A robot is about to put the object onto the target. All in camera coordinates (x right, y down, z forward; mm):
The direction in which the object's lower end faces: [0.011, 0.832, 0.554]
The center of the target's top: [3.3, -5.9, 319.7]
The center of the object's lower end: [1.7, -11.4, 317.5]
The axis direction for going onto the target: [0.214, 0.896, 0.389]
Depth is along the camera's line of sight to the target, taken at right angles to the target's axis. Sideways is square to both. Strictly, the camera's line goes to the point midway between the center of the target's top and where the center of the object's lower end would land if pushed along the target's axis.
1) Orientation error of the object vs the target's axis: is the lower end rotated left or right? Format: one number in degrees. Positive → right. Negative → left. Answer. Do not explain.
-11
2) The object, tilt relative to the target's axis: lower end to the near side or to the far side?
Far side
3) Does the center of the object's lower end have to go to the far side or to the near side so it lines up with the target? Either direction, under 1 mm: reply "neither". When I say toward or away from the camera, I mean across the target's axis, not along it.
neither
